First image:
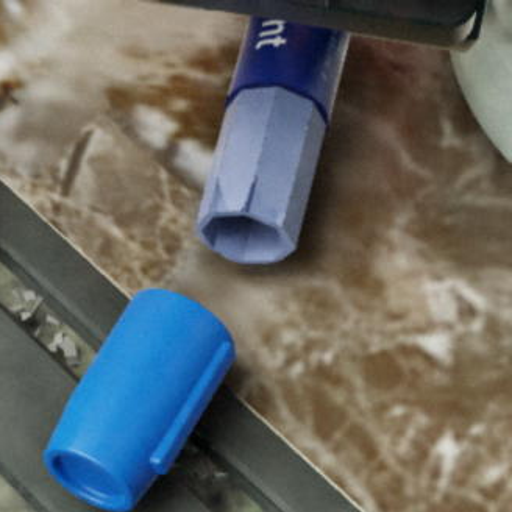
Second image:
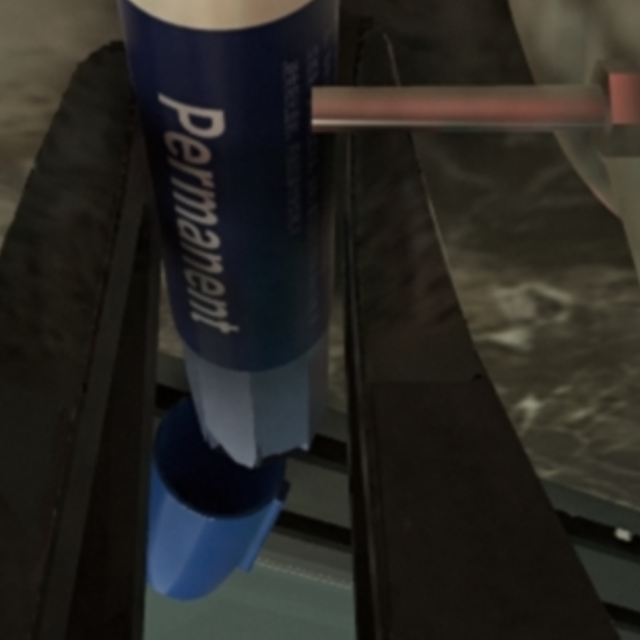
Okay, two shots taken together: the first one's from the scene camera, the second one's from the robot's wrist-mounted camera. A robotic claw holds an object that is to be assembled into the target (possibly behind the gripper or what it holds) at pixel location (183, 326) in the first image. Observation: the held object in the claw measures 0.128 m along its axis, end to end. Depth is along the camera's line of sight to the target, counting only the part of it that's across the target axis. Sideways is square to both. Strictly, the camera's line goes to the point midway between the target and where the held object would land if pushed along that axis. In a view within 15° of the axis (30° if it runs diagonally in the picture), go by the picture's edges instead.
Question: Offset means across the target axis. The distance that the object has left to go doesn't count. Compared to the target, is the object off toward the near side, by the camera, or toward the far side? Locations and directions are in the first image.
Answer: Toward the near side, 3.2 mm.
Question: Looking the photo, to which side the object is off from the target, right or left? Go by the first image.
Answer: Right
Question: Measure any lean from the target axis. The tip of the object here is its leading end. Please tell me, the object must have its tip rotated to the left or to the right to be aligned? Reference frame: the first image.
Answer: To the left.
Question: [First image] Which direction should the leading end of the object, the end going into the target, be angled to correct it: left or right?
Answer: left
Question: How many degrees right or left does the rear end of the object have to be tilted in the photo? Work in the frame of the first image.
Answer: 14.5° right.
